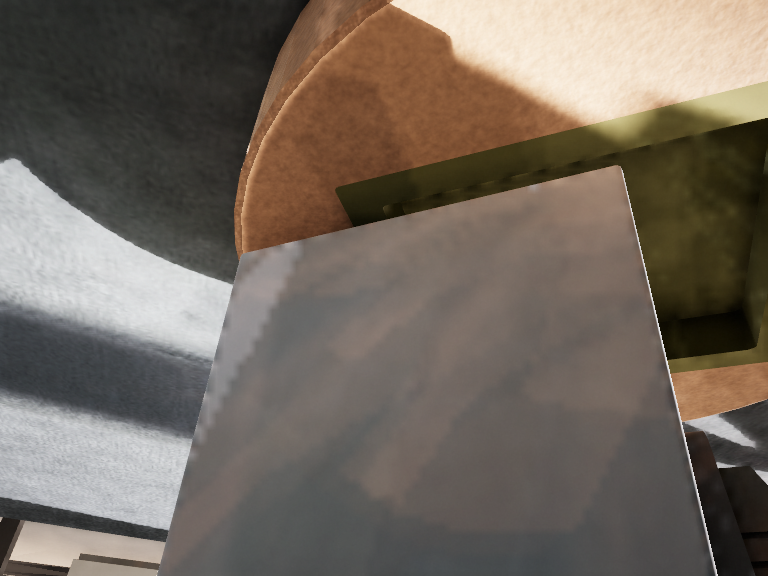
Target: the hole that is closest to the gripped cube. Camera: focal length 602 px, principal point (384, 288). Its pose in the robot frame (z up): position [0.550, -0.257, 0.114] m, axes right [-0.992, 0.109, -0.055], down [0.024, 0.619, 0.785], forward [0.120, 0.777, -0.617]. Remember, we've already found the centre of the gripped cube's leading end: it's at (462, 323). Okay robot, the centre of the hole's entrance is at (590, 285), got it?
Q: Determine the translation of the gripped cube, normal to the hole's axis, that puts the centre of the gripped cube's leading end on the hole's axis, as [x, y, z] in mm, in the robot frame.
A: [-28.7, 2.9, 0.0]

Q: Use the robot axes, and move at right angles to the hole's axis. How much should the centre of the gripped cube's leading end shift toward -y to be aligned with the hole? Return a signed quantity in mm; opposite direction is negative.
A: -2.9

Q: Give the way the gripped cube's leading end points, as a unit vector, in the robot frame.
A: [0.00, 0.01, -1.00]

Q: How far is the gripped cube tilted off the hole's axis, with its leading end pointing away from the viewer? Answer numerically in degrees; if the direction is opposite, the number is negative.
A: +1

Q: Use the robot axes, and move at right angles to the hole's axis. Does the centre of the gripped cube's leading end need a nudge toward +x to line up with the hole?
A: no

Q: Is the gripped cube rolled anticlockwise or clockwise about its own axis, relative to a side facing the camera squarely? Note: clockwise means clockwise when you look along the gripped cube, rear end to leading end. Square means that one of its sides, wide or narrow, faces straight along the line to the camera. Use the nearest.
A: anticlockwise
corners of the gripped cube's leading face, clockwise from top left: (238, 251), (620, 162), (641, 381), (372, 415)
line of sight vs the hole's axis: 53°
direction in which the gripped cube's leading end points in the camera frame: [0.05, -0.78, 0.63]
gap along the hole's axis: 11.8 mm
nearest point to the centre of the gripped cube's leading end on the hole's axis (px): (598, 329)
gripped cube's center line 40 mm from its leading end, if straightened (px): (468, 512)
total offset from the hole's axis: 28.9 mm
